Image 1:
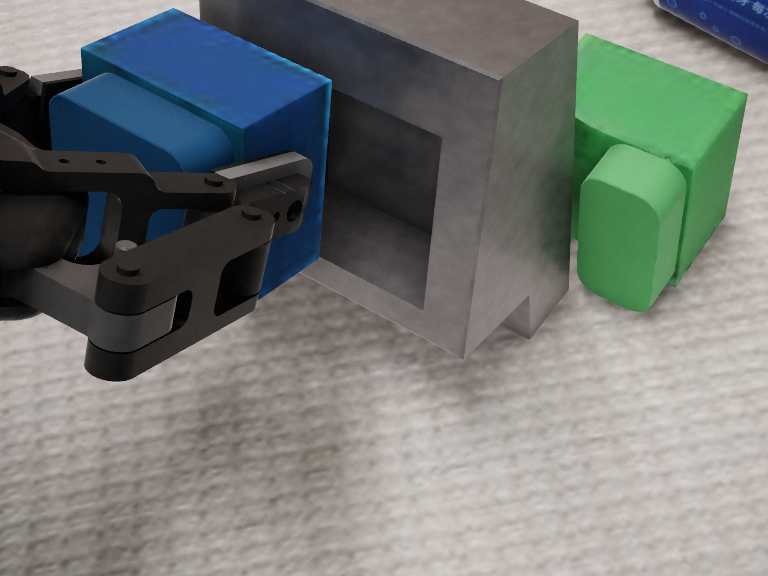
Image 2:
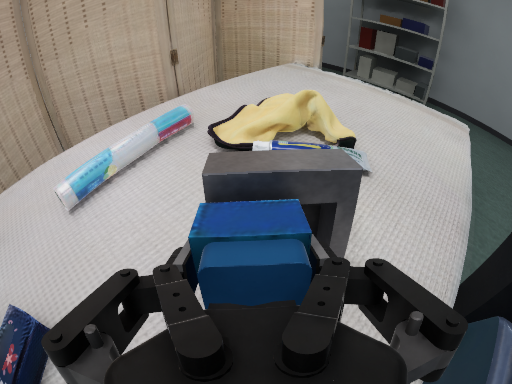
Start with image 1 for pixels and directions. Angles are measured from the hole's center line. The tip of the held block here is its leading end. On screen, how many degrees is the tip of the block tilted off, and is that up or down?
3°, down

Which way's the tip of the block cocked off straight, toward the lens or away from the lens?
Away

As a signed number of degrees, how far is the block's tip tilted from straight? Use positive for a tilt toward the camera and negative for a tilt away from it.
-2°

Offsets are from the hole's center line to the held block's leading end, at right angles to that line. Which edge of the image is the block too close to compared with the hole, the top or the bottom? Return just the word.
top

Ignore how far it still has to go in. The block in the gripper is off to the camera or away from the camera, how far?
Away from the camera, 11.5 mm.
